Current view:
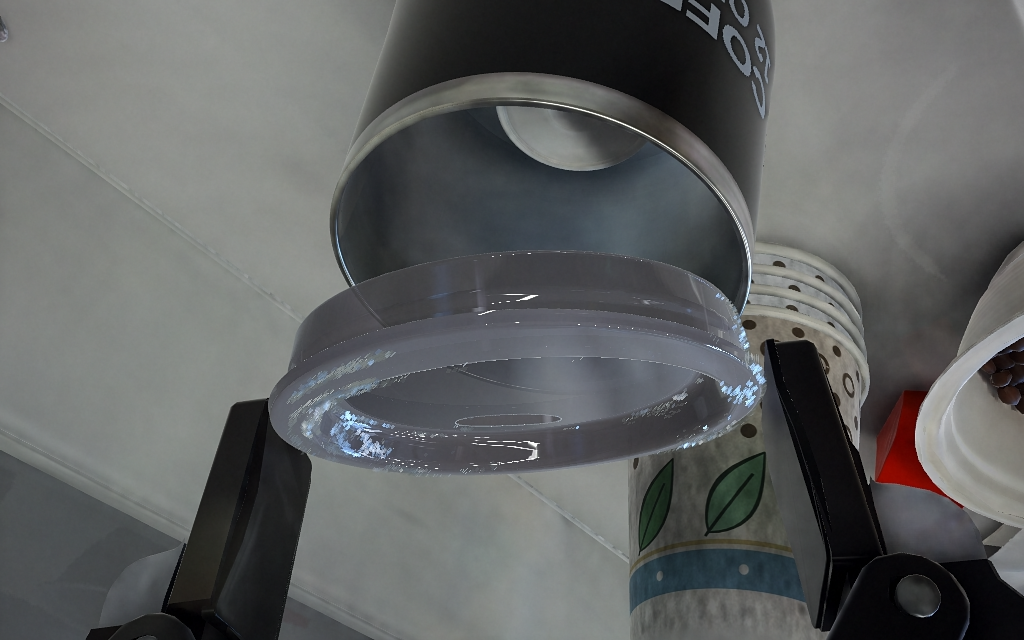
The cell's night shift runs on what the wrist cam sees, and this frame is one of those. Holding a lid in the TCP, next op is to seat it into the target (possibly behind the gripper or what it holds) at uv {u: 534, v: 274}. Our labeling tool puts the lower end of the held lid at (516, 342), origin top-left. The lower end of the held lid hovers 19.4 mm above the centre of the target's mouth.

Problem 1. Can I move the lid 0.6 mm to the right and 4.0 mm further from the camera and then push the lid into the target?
Not yet. Tilt the lid's rear end 15° to the left and 16° nearer to the camera, pivoting on its leading end. Then make that move, and guide it straight in.
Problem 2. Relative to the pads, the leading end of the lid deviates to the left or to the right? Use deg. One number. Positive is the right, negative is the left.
0
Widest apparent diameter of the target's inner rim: 412 px
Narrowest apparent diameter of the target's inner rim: 276 px
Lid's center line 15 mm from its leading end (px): (522, 428)
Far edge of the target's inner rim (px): (510, 385)
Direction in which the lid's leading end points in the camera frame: [-0.06, -0.93, 0.36]
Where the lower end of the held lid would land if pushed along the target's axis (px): (534, 259)
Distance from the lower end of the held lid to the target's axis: 4.0 mm
